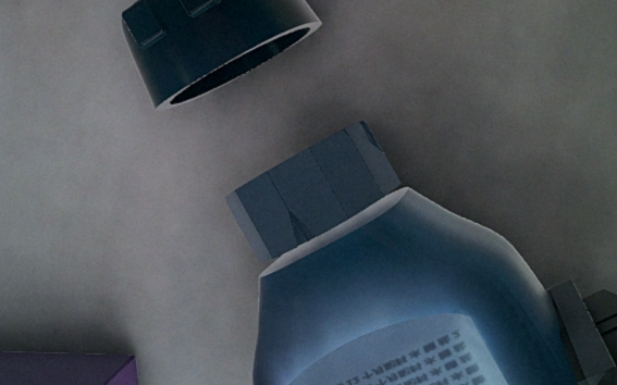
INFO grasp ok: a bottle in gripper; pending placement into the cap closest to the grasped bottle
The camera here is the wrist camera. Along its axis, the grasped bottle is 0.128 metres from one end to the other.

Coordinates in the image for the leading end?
[296, 157]
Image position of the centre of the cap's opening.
[241, 66]
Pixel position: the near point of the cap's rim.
[236, 57]
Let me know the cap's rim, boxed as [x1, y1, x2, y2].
[170, 27, 310, 104]
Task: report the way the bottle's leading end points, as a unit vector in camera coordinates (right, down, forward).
[-0.49, -0.87, 0.04]
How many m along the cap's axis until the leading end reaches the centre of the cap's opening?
0.0232 m
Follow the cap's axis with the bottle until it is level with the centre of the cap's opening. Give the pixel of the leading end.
[243, 64]
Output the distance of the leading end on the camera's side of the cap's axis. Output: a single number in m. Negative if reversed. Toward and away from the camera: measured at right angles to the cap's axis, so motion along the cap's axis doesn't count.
0.0019
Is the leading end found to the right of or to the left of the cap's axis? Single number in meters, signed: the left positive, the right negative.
-0.0005
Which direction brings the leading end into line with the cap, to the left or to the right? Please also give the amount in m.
left, 0.0005 m
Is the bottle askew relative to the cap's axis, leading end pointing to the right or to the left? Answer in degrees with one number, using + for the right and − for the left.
0.9
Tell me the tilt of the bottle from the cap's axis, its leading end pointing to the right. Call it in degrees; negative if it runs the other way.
0.9
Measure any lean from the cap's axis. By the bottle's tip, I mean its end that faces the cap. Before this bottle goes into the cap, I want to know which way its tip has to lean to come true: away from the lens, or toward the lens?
Toward the lens
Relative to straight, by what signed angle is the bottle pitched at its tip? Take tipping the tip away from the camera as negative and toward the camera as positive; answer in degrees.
-6.6°
